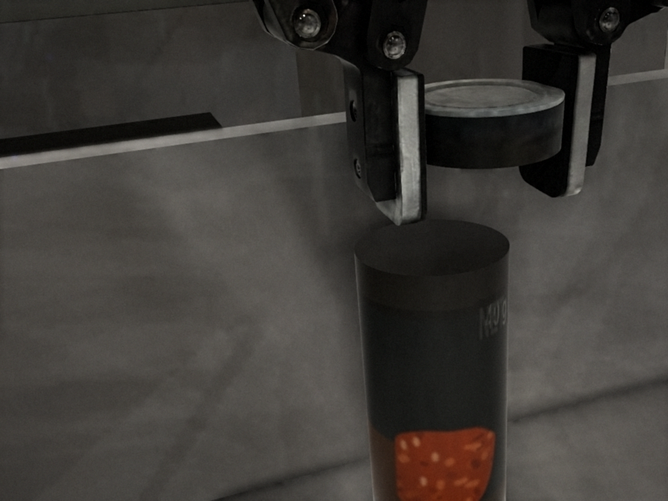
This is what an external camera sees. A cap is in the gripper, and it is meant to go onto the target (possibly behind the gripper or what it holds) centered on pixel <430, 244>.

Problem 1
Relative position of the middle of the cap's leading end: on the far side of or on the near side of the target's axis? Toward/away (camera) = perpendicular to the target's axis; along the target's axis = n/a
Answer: Far side
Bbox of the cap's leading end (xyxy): [398, 125, 560, 168]
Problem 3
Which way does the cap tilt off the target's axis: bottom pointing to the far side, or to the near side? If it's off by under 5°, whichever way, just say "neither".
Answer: neither
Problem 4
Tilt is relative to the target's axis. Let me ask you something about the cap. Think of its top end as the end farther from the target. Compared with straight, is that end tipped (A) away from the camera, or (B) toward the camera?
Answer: B
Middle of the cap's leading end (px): [477, 145]
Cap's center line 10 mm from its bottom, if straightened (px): [477, 105]
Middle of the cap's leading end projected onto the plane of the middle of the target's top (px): [477, 234]
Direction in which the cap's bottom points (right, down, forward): [0.06, 0.91, 0.41]
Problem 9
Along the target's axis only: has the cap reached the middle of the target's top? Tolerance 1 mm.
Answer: No
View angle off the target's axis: 69°
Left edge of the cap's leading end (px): [398, 146]
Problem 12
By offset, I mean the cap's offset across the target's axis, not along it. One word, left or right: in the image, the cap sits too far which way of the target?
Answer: right
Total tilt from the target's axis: 3°
